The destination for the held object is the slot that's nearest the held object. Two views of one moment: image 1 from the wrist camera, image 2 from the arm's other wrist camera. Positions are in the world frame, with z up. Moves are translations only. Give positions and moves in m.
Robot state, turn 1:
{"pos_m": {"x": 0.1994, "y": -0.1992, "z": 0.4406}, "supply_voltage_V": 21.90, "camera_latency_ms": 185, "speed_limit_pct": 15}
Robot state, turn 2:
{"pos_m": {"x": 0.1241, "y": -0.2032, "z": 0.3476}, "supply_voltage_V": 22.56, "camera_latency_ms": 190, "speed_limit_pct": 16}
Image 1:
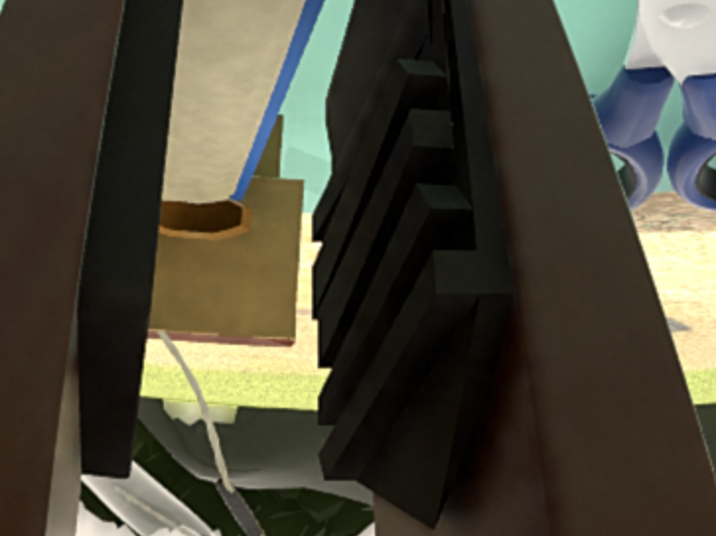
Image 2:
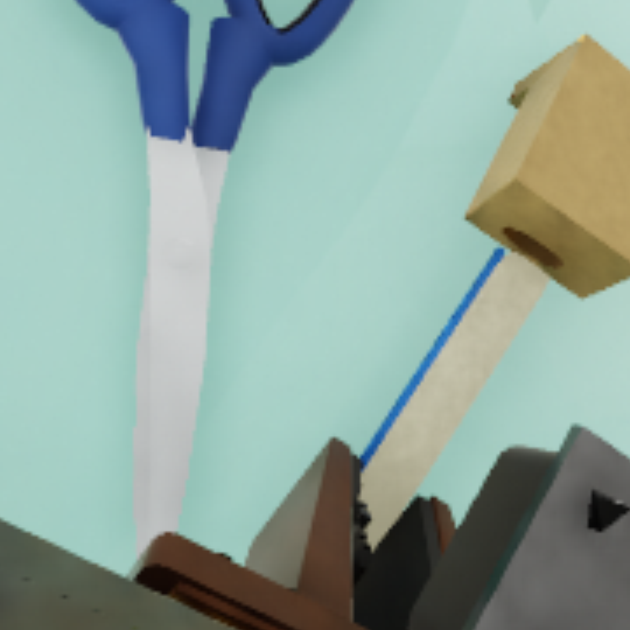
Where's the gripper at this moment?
{"x": 0.1241, "y": -0.2032, "z": 0.3476}
